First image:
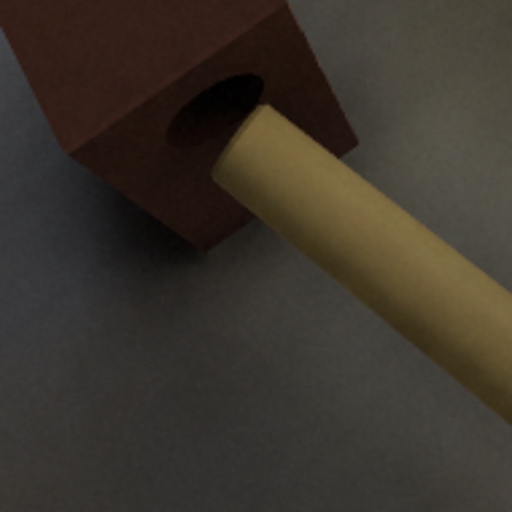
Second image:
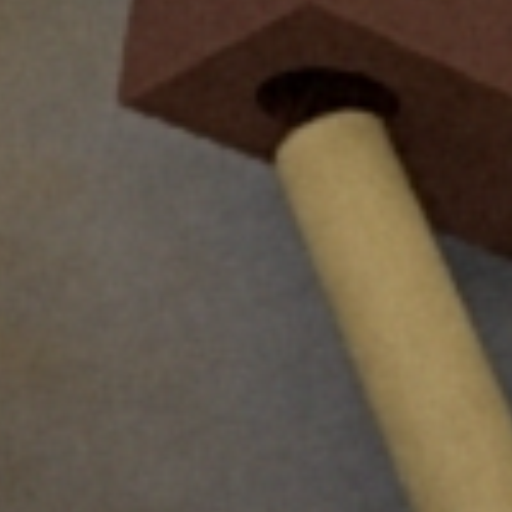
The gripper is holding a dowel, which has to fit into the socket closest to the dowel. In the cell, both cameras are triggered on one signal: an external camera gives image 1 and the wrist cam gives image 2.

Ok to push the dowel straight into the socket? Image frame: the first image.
No. Tilt the dowel's tail end 20° left and 16° towards the camera, pivoting on its leading end. Then push it straight in.

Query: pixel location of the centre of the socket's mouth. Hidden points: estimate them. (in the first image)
(215, 111)

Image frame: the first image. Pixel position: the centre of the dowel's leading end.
(236, 138)

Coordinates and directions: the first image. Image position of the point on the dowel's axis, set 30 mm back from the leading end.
(502, 351)

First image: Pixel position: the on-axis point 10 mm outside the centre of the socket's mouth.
(268, 195)

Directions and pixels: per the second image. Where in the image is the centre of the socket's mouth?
(327, 102)

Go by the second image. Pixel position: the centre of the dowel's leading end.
(326, 141)

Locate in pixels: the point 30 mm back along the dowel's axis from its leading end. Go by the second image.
(472, 484)

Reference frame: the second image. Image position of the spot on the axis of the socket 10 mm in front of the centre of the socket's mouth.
(317, 217)

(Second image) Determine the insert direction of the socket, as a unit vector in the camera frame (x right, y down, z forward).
[0.04, -0.86, 0.51]

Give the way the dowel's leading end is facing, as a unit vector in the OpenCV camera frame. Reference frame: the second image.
[-0.38, -0.77, 0.52]

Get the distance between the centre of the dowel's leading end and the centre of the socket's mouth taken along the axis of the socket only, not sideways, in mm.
3.6 mm

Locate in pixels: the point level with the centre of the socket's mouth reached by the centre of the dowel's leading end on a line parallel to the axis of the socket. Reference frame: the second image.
(330, 100)

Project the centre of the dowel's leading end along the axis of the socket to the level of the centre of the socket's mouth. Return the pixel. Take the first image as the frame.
(218, 109)
